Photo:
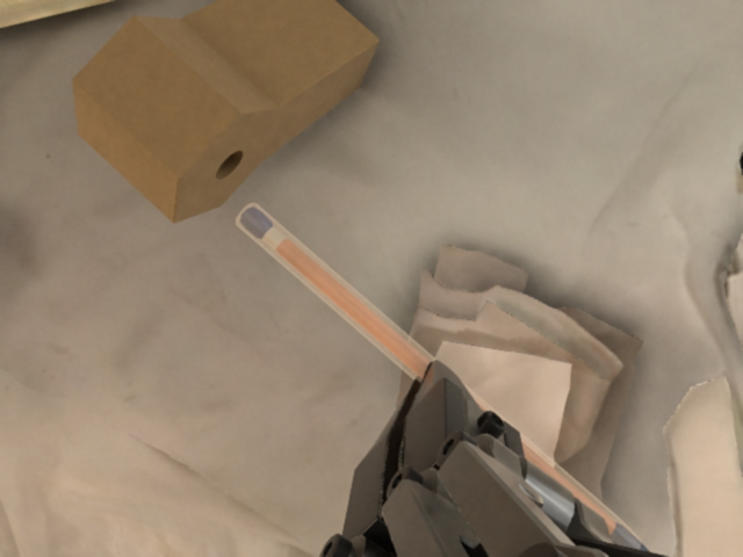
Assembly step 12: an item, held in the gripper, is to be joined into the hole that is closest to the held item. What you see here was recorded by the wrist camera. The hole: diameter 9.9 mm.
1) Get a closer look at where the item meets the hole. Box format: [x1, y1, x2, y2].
[110, 90, 320, 300]
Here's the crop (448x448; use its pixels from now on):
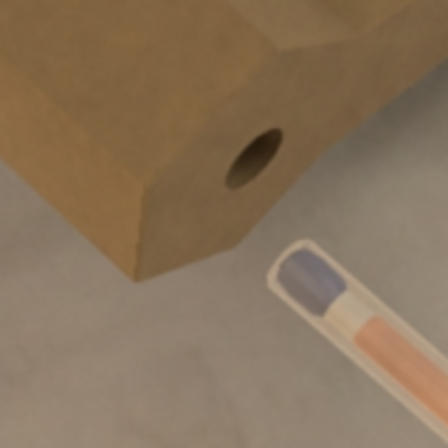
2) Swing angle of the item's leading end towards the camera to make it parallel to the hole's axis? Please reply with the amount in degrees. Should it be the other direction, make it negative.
-1
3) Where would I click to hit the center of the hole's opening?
(254,159)
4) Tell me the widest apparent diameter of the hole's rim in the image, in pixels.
80
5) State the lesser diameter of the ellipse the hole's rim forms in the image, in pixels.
28
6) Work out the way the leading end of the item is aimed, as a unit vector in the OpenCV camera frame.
[-0.76, -0.65, 0.06]
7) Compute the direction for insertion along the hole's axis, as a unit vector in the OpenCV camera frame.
[-0.74, -0.67, 0.07]
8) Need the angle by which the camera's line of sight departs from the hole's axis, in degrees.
70
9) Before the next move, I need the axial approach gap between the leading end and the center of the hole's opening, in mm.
11.1
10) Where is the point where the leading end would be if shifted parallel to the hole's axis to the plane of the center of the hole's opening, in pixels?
(221,200)
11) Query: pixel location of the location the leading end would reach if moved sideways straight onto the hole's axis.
(319,218)
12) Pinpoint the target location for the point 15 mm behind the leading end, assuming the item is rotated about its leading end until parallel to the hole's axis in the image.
(373,341)
